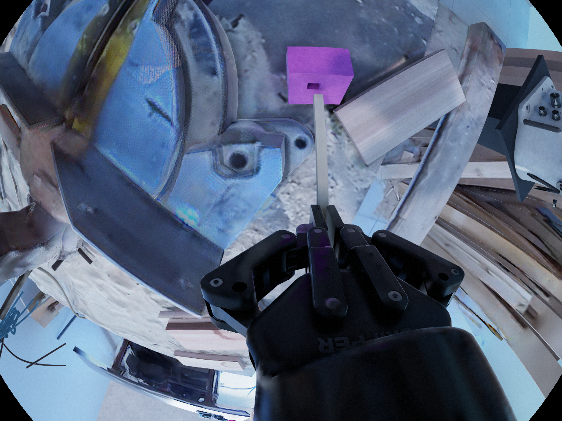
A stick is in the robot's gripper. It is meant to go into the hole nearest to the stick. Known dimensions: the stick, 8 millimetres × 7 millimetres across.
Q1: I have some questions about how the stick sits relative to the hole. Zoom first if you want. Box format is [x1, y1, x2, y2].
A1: [270, 40, 370, 140]
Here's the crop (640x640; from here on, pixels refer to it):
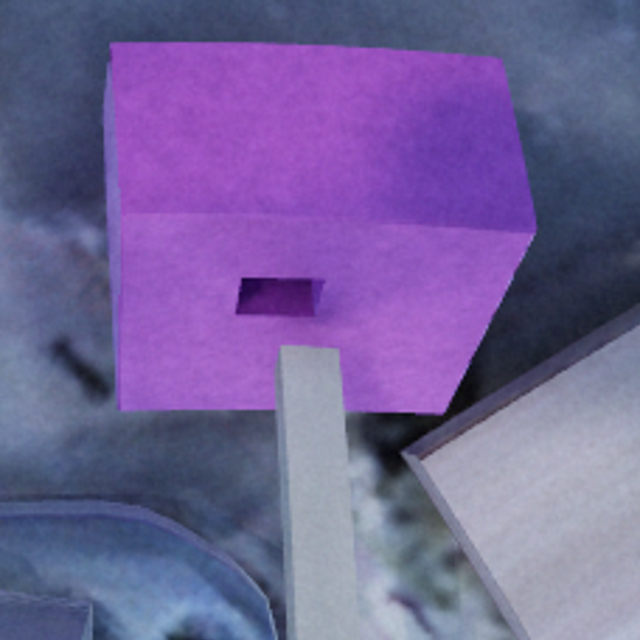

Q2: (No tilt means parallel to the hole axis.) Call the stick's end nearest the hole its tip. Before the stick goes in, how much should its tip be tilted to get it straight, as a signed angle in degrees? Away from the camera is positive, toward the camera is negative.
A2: -7°

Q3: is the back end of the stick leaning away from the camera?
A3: no

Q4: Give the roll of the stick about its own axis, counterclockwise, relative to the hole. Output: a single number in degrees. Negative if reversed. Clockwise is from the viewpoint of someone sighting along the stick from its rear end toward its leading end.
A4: -1

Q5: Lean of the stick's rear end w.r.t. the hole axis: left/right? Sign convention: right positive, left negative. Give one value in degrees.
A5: -1

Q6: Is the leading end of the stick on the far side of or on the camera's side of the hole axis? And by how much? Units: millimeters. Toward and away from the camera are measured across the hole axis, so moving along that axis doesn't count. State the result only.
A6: Far side, 6.4 mm
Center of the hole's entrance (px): [279, 297]
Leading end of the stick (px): [305, 360]
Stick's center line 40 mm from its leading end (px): [321, 614]
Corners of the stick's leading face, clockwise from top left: [280, 344], [338, 348], [330, 376], [273, 373]
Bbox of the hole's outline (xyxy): [234, 277, 325, 316]
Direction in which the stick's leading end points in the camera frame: [0.01, -0.99, 0.11]
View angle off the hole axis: 59°
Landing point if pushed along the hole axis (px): [301, 318]
